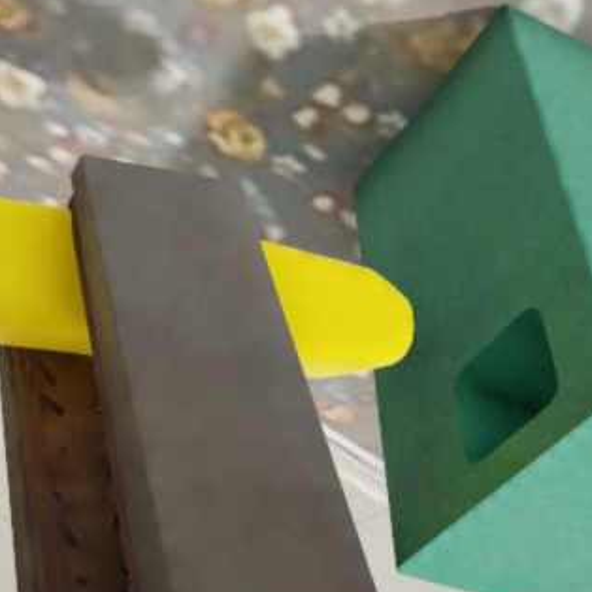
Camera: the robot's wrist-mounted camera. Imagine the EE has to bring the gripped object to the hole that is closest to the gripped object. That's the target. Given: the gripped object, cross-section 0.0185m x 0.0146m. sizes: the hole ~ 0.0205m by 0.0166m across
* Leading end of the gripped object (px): [383, 330]
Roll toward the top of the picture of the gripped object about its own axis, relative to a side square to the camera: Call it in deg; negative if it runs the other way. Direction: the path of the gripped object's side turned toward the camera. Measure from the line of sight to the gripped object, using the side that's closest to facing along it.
15
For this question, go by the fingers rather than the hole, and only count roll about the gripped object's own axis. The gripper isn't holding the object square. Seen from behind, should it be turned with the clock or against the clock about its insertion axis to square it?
It should be turned against the clock.
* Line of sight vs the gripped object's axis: 53°
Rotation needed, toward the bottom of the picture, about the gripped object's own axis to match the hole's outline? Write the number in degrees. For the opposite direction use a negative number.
-26
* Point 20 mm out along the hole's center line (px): [381, 344]
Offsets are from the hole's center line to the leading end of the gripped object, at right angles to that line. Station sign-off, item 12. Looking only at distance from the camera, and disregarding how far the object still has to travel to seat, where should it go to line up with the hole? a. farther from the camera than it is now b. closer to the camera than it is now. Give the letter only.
b
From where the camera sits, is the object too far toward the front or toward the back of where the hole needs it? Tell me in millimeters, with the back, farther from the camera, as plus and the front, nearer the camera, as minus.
+3.5 mm
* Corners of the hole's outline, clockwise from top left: [451, 378], [536, 298], [562, 394], [467, 472]
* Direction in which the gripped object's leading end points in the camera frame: [0.87, 0.16, 0.47]
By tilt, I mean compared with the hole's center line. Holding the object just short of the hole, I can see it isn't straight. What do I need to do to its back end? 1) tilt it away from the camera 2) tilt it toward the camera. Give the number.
1
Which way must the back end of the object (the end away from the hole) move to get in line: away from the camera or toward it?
Away from the camera
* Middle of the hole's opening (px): [502, 385]
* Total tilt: 13°
